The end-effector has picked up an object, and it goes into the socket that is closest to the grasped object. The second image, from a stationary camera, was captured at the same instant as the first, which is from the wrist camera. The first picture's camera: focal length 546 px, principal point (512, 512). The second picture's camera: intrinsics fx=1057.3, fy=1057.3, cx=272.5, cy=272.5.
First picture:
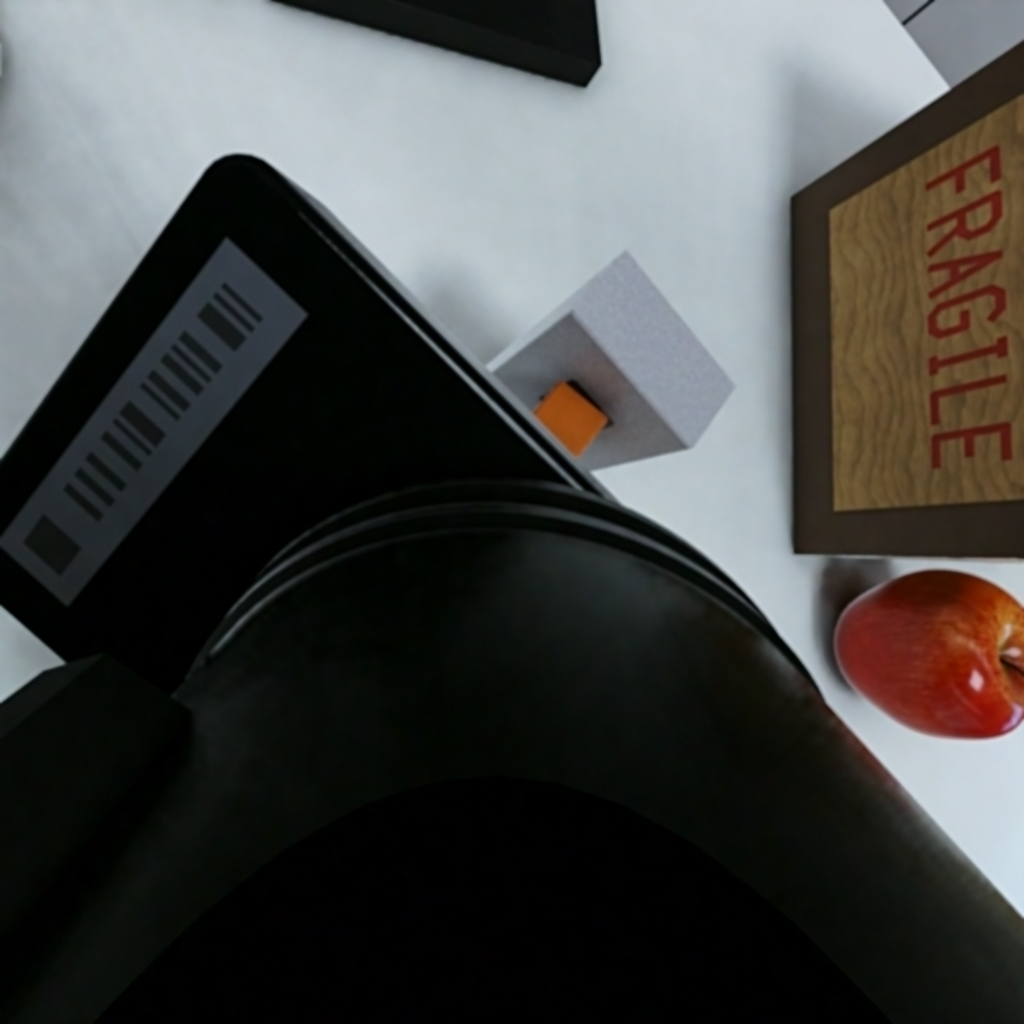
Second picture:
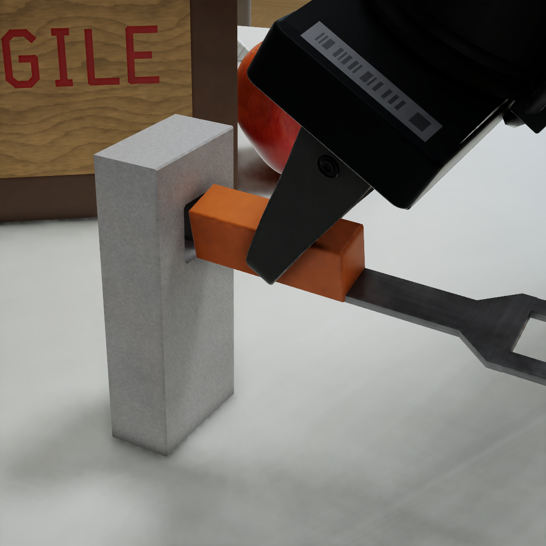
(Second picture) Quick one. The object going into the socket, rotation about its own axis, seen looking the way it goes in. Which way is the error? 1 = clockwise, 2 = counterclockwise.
2

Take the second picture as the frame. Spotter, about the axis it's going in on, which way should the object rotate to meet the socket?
Clockwise

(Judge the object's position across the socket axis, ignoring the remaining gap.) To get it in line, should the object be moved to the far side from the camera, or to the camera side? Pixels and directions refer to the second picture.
To the far side from the camera, 1.9 mm.

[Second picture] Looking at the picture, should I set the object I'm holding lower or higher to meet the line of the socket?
lower

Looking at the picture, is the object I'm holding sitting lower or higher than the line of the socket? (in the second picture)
higher

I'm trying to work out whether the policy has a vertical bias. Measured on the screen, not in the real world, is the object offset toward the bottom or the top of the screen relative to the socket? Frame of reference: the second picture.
Top
